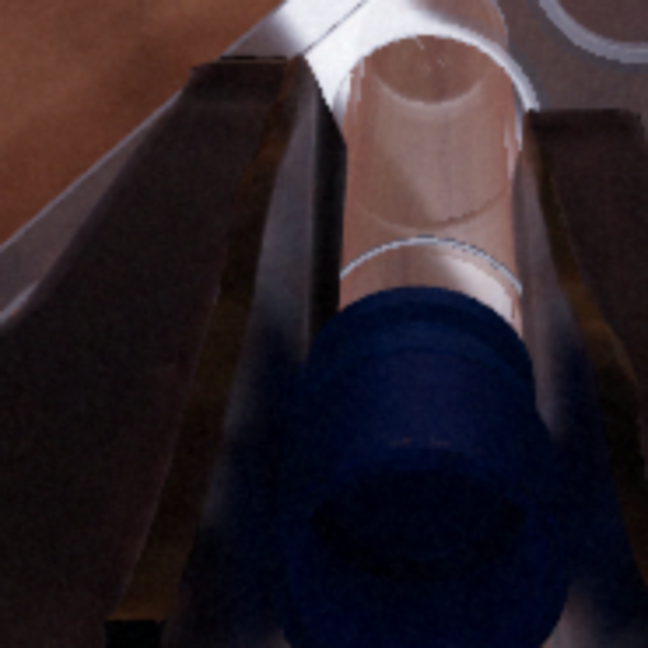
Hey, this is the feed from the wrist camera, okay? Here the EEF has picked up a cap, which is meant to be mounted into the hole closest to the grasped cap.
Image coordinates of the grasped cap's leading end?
(417, 370)
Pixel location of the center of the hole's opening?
(424, 349)
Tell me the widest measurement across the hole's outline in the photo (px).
220
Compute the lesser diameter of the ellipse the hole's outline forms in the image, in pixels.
206
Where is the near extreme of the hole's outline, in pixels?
(429, 243)
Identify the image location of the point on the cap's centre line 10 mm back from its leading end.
(417, 489)
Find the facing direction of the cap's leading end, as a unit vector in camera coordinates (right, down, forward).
[-0.03, -0.43, 0.90]
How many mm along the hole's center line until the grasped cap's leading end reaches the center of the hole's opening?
11.6 mm
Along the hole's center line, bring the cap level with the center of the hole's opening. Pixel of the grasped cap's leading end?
(421, 292)
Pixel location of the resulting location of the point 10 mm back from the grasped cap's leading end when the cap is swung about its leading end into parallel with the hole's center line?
(414, 448)
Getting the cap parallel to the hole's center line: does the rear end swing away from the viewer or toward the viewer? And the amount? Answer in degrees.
12° toward
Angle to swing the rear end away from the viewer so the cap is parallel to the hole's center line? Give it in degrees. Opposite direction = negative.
-12
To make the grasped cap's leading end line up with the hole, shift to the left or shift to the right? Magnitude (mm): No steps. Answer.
0.3 mm right
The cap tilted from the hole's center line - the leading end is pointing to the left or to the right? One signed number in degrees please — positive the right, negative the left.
-1
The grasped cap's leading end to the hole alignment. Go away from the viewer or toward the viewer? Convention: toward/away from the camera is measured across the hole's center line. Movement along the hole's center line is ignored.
away
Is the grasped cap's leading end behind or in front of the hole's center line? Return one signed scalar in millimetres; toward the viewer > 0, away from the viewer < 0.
3.1
